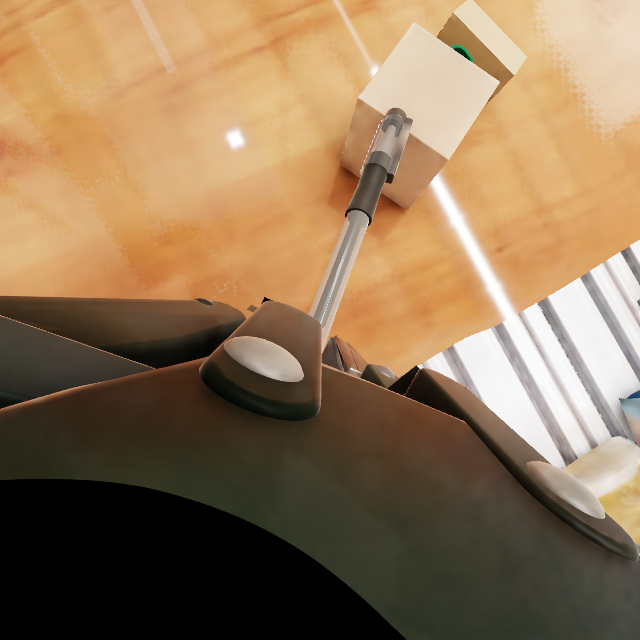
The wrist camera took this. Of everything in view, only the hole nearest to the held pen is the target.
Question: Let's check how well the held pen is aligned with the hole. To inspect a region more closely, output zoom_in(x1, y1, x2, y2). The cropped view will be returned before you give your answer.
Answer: zoom_in(260, 0, 530, 270)
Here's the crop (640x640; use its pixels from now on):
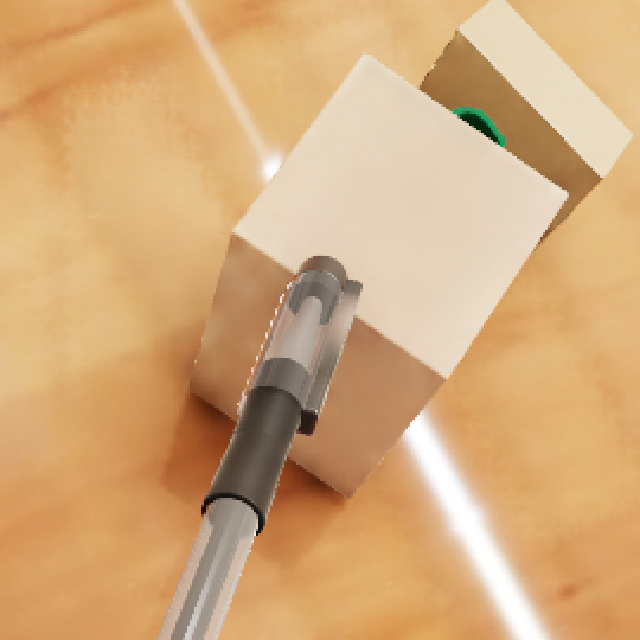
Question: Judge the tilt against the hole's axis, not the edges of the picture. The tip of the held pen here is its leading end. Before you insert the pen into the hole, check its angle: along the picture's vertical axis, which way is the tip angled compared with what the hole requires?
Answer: Up
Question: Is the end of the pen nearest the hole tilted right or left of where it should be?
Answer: left
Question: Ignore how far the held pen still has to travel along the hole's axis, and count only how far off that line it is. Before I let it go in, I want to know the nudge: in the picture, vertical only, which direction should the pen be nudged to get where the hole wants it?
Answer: Down
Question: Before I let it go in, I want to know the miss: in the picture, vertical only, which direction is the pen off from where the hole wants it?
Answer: Up
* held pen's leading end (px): (328, 281)
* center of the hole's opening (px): (467, 144)
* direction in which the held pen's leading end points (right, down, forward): [0.32, -0.86, 0.40]
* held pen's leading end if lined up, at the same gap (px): (308, 312)
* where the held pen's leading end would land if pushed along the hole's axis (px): (488, 115)
